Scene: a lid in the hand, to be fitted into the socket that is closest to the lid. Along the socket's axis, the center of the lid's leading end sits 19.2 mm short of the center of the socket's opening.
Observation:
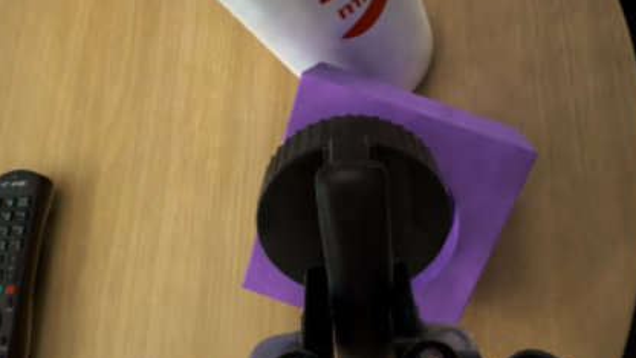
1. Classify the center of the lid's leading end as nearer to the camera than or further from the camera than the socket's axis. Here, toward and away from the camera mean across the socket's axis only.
nearer
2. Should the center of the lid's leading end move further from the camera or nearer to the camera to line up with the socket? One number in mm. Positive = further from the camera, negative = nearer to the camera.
19.6
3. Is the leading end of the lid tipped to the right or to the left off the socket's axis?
left
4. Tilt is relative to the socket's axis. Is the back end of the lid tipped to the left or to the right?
right
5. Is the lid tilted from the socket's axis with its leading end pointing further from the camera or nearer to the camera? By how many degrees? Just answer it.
12° nearer
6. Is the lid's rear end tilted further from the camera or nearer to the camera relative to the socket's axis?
further
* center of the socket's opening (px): (377, 225)
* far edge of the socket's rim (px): (359, 292)
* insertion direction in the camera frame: [0.12, -0.30, 0.95]
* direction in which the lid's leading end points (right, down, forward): [-0.04, -0.52, 0.85]
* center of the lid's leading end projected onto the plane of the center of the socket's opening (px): (358, 176)
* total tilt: 17°
